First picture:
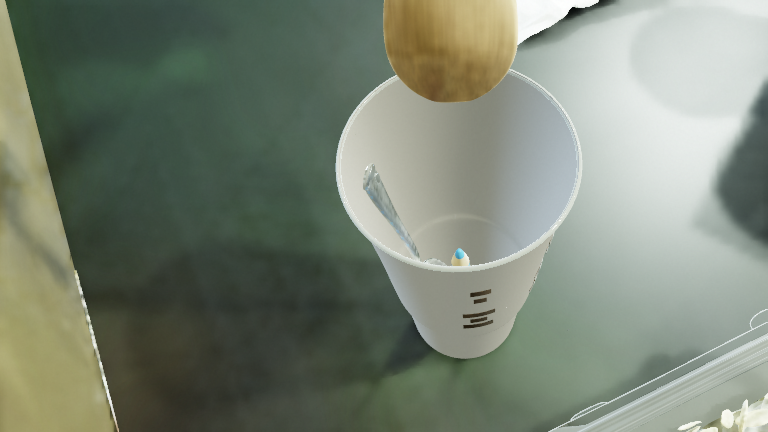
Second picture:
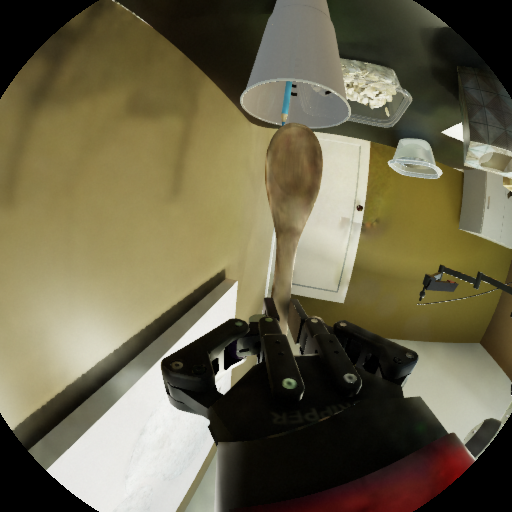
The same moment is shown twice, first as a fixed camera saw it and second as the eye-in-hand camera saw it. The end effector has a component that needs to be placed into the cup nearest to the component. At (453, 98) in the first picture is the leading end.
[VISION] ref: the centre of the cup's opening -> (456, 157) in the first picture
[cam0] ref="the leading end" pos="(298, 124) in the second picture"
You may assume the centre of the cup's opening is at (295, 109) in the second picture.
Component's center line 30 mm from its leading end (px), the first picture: (451, 41)
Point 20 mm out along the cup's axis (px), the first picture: (455, 130)
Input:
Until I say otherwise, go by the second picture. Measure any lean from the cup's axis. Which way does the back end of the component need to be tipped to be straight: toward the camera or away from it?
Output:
The back end needs to be tipped away from the camera.
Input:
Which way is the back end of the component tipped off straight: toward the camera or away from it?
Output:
The back end is tipped toward the camera.
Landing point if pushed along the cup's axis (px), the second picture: (299, 103)
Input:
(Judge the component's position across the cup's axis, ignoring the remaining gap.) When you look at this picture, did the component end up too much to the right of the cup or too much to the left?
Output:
right
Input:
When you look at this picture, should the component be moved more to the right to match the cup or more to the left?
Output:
left
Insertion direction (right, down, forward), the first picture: [0.10, 0.46, 0.88]
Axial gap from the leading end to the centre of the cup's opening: 21.0 mm
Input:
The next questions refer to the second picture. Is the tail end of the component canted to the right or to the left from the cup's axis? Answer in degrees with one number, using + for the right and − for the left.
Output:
2
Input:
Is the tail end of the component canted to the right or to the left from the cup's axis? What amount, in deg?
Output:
Right, 2°
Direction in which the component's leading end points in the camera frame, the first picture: [0.09, 0.57, 0.81]
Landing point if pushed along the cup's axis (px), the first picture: (454, 128)
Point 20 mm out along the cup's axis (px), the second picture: (293, 128)
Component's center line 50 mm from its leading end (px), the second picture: (294, 181)
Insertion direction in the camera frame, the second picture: [0.11, -0.96, -0.27]
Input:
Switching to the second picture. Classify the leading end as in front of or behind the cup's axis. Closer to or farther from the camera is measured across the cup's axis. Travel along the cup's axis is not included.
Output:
In front
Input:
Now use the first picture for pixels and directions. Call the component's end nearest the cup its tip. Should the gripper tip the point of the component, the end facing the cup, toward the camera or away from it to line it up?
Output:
Away from it
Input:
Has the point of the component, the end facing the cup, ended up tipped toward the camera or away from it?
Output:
Toward the camera
